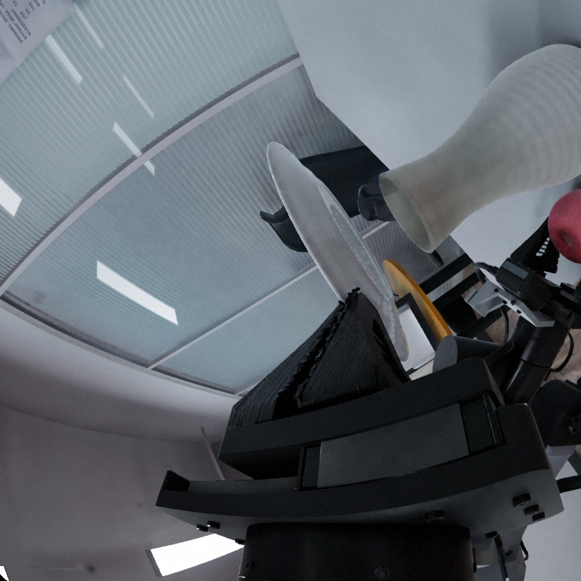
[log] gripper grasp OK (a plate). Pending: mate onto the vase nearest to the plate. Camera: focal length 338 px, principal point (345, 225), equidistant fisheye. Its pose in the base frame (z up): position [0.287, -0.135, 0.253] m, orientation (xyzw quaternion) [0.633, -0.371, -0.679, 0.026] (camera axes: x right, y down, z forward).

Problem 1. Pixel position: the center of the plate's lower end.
(356, 240)
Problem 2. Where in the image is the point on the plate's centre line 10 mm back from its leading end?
(343, 248)
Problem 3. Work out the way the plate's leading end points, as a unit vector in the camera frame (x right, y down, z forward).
[0.84, -0.53, -0.11]
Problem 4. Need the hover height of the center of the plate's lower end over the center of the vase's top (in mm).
34
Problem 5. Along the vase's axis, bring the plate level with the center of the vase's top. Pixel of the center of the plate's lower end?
(401, 211)
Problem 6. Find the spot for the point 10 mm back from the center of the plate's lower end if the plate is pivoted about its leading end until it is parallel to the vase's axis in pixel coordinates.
(343, 249)
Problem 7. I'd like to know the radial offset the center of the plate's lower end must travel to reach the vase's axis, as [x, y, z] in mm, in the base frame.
[0.1, -2.9, 0.0]
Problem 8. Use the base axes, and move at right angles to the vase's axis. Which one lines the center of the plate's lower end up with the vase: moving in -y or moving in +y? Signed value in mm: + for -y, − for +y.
+3
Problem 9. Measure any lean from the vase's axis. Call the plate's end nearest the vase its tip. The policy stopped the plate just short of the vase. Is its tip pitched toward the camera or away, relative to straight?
Its tip is pitched toward the camera.
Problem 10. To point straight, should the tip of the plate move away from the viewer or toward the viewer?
away
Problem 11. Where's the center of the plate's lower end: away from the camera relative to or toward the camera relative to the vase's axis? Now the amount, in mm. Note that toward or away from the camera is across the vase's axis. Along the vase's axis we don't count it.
Unclear from this view: somewhere between 3 mm toward and 8 mm away. I'd look again from closer, or from another side.
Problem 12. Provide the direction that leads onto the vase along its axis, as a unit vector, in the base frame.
[0.00, 0.00, -1.00]
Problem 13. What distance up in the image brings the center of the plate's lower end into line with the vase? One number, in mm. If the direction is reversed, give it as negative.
-3
